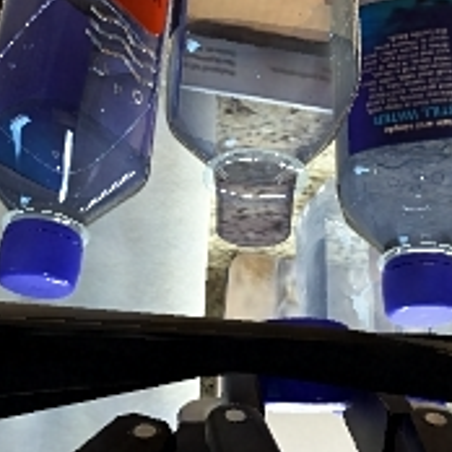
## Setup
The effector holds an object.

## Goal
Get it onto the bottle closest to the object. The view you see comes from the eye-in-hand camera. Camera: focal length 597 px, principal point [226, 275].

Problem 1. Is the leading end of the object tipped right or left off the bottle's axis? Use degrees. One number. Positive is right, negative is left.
-1
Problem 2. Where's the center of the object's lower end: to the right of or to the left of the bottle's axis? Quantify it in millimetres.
right, 13.3 mm
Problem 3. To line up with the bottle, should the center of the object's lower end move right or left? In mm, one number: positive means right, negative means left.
-13.3
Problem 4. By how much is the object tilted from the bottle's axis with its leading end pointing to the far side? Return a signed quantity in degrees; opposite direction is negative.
-6
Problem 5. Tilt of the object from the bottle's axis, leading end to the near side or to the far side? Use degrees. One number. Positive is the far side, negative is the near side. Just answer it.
-6
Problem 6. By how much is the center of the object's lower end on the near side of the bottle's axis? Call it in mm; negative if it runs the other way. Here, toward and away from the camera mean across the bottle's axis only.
2.6
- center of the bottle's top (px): [253, 232]
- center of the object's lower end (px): [297, 328]
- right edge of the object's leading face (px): [350, 328]
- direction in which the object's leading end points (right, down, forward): [0.02, -0.96, 0.29]
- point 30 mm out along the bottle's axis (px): [250, 325]
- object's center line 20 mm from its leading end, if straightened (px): [297, 400]
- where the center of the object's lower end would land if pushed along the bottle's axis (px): [297, 228]
